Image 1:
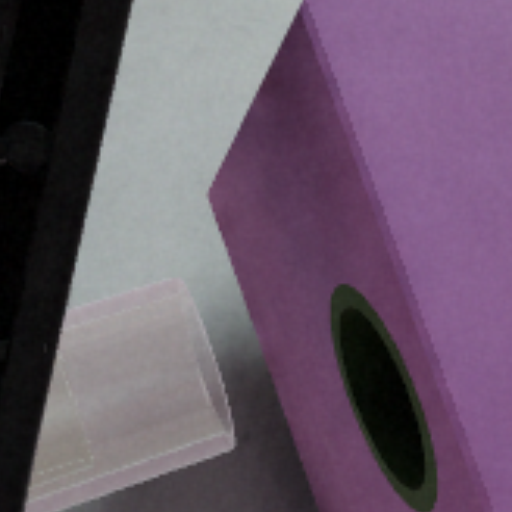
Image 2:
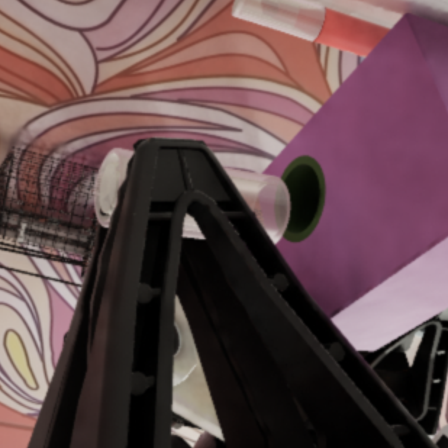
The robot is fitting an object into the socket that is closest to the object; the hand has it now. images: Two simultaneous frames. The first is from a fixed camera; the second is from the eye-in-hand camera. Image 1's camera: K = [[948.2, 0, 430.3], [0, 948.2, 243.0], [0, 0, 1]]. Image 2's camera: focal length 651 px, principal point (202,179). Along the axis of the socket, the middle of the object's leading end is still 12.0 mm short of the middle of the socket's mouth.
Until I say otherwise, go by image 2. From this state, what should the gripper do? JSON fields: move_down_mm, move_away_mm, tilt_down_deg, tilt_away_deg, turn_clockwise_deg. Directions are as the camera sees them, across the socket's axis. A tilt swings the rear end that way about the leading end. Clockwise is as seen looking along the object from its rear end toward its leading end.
{"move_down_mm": -3.9, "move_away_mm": 8.0, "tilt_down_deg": -1, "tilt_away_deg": 2, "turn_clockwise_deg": 0}
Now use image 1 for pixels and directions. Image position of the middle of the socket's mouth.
(379,398)
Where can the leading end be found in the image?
(205,362)
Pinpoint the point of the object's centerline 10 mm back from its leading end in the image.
(84,402)
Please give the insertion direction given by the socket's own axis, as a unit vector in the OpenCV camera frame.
[0.88, -0.30, 0.37]
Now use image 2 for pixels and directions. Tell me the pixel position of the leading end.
(269,211)
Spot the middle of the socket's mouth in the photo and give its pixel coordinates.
(298,198)
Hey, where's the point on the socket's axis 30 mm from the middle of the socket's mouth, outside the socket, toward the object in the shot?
(181,178)
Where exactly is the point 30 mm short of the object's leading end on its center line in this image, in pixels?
(139,192)
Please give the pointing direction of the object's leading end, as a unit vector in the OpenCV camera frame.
[0.88, 0.15, 0.45]
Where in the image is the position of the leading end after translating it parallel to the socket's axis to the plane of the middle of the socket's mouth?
(315,219)
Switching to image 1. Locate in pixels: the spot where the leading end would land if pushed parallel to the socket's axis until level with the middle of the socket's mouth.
(336,315)
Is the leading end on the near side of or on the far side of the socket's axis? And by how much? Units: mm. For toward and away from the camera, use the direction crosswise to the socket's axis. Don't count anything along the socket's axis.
Far side, 3.7 mm
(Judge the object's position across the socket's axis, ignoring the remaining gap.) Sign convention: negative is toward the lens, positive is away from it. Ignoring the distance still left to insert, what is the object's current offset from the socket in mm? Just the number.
3.7
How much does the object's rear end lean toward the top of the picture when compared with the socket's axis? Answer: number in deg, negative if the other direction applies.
1
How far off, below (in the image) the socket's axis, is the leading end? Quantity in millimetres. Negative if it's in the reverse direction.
-8.0
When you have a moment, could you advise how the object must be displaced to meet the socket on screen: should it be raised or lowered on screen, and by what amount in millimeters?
Lowered, 8.0 mm
